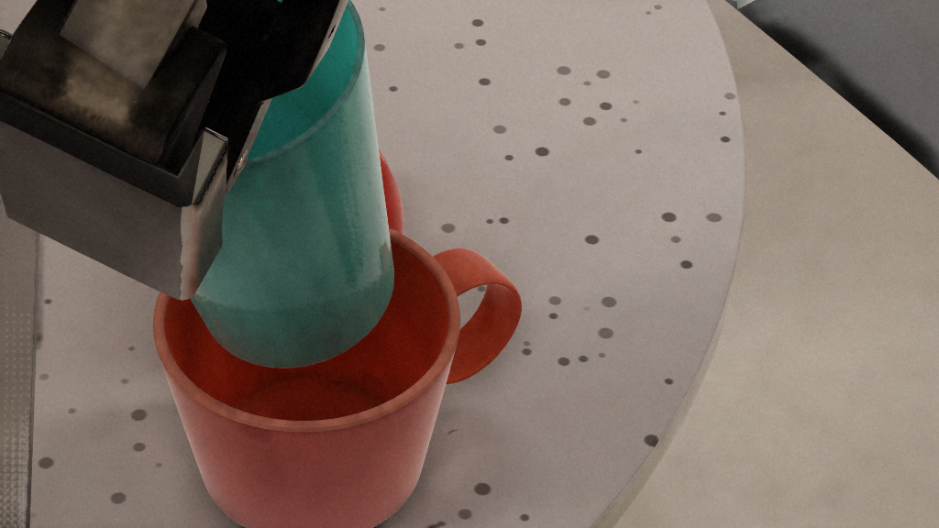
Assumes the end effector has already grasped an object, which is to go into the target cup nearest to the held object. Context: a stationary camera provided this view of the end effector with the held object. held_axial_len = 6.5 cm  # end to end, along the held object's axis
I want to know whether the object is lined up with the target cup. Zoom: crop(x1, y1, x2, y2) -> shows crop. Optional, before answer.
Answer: crop(10, 20, 490, 500)
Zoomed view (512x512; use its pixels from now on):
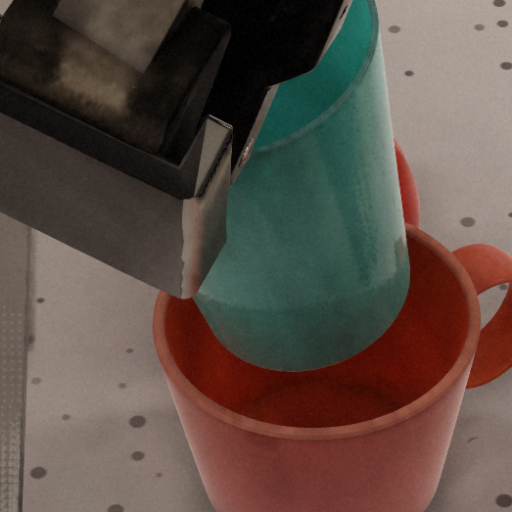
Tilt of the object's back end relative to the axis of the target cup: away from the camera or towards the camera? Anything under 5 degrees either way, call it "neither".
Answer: Towards
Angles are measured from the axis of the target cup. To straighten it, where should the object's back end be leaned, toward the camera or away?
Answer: It should be leaned away from the camera.
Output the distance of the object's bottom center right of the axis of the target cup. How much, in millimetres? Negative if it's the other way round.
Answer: -1
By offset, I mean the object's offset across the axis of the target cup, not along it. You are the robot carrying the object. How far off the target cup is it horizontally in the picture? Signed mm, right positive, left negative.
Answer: -1 mm
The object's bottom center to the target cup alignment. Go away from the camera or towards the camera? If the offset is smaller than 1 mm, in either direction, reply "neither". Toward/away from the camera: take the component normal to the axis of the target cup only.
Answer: Towards
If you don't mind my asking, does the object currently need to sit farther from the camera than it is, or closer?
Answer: closer
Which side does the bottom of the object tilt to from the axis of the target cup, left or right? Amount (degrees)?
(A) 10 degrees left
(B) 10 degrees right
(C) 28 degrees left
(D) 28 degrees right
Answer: B
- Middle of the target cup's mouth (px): [317, 313]
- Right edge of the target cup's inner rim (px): [469, 308]
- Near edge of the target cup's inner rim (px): [321, 426]
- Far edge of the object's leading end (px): [303, 208]
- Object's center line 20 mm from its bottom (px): [284, 219]
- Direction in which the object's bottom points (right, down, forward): [0.14, 0.60, 0.79]
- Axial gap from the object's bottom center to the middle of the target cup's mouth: 4 mm
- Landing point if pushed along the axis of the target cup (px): [308, 304]
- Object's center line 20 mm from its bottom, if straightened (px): [305, 205]
